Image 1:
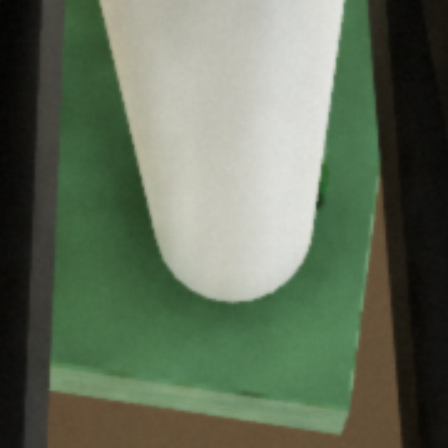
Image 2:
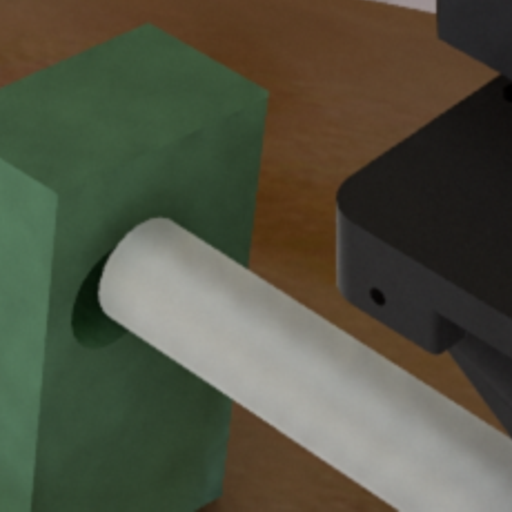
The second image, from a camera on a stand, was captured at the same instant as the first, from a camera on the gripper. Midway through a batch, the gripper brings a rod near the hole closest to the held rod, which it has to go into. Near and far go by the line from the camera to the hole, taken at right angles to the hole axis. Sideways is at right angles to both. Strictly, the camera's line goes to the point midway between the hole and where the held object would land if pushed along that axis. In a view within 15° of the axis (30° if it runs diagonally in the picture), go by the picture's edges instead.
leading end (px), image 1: [234, 222]
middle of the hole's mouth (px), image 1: [248, 169]
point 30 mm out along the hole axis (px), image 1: [244, 96]
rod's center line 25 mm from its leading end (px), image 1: [231, 163]
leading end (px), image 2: [139, 268]
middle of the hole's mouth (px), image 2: [114, 295]
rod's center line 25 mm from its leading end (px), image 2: [259, 346]
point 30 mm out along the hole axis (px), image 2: [258, 385]
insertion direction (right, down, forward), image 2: [-0.69, -0.42, 0.58]
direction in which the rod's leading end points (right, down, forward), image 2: [-0.69, -0.44, 0.58]
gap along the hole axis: 4.2 mm
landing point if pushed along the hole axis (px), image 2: [120, 256]
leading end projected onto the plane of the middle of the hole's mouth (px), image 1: [234, 229]

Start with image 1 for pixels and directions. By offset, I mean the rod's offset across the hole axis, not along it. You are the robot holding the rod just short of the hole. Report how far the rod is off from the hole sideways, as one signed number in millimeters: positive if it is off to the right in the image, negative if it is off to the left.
-1.4 mm

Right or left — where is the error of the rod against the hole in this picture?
Left

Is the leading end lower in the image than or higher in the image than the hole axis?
lower

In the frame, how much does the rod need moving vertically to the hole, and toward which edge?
6.8 mm, toward the top edge

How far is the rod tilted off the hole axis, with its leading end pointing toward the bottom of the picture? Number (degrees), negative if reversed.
1
